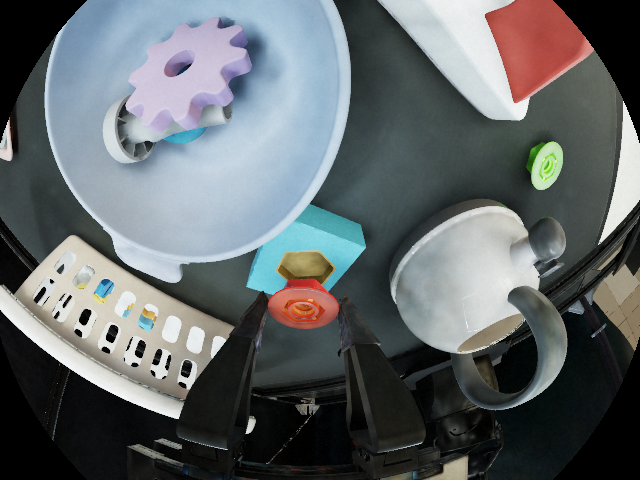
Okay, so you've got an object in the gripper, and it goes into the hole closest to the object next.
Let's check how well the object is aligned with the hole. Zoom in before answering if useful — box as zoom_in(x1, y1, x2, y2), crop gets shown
zoom_in(250, 220, 350, 320)
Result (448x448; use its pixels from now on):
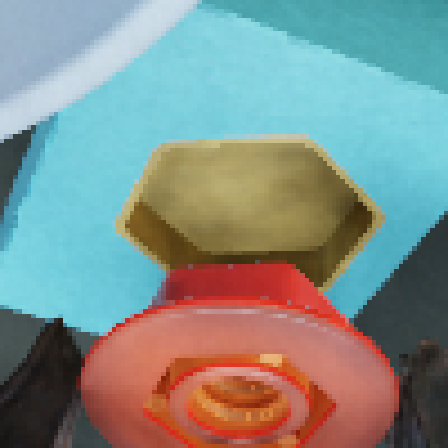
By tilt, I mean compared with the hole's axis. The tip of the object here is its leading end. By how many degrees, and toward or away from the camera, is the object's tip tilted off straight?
4 degrees, away from the camera.
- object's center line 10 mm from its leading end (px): [238, 394]
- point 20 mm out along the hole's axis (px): [244, 346]
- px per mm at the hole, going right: 7.5
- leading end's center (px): [242, 329]
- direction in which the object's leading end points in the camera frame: [-0.01, -0.60, 0.80]
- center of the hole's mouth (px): [248, 223]
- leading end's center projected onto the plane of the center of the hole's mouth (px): [246, 223]
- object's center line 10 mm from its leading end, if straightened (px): [239, 398]
